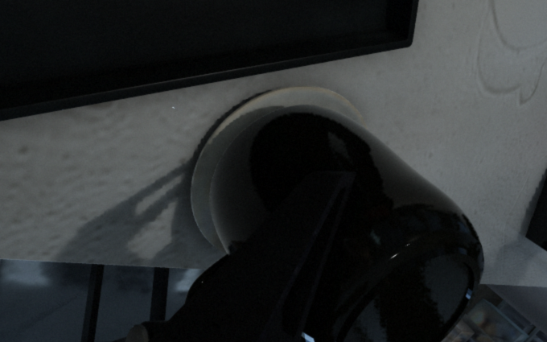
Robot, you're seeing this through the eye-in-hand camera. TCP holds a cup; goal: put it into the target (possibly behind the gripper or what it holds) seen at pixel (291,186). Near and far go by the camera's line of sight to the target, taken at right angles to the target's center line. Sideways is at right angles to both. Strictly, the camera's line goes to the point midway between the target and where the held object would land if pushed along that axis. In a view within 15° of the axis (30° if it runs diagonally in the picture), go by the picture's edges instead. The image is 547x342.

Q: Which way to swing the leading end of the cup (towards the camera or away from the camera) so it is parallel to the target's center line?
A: towards
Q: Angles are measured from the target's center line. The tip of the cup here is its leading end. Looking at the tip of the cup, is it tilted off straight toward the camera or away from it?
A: Away
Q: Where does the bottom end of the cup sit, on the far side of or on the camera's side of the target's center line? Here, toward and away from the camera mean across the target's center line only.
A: camera's side
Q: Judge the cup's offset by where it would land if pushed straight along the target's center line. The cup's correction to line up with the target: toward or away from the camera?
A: Away
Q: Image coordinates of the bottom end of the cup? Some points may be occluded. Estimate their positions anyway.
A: (295, 190)
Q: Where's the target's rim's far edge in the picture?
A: (330, 230)
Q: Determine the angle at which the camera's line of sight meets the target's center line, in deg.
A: 41
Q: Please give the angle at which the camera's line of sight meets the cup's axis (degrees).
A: 38
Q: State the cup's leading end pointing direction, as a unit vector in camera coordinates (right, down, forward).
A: [-0.45, -0.52, 0.73]
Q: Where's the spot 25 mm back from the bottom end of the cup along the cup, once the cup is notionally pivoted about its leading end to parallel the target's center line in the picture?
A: (319, 216)
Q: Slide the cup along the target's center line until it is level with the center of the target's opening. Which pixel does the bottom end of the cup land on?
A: (278, 170)
